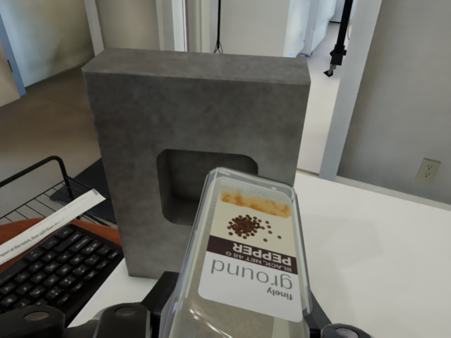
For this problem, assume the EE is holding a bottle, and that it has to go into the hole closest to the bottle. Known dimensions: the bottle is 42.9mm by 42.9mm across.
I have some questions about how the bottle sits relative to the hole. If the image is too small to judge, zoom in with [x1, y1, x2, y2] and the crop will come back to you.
[120, 58, 400, 338]
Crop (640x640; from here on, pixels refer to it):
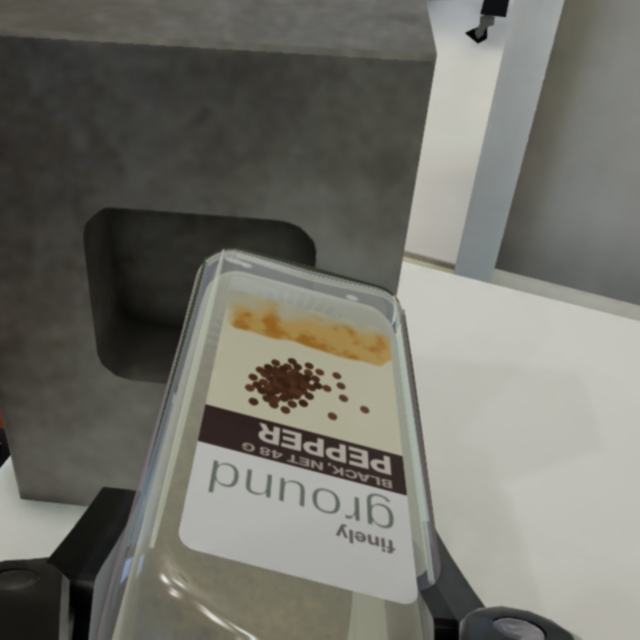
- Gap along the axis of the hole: 2.6 mm
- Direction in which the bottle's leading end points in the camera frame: [0.10, -0.48, 0.87]
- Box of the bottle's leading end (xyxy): [166, 235, 411, 442]
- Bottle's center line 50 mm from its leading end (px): [266, 527]
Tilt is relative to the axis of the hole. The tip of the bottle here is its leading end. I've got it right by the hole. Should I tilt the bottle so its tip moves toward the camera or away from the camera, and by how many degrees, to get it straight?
Tip toward the camera, 7.4°
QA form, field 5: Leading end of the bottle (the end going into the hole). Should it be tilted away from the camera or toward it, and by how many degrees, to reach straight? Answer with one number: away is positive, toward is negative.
-7.4°
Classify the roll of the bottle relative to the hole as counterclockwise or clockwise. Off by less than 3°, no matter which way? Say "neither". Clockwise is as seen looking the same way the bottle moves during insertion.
Clockwise
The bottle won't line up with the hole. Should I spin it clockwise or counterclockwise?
Spin it 12.6° counterclockwise.
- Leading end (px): [282, 345]
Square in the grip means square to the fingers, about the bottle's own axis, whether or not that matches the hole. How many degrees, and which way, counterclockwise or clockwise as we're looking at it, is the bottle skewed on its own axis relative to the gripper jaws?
12.3 degrees clockwise
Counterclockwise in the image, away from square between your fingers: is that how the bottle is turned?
No
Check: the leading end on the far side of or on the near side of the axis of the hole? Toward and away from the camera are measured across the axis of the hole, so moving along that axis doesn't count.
Far side
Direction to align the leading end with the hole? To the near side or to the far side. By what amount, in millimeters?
Near side, 4.2 mm
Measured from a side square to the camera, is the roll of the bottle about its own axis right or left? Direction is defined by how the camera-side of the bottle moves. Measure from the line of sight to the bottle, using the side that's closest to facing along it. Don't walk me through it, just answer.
Right
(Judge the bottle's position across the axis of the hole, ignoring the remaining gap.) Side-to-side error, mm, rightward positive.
18.7 mm
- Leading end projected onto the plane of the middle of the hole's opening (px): [283, 337]
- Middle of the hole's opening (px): [199, 307]
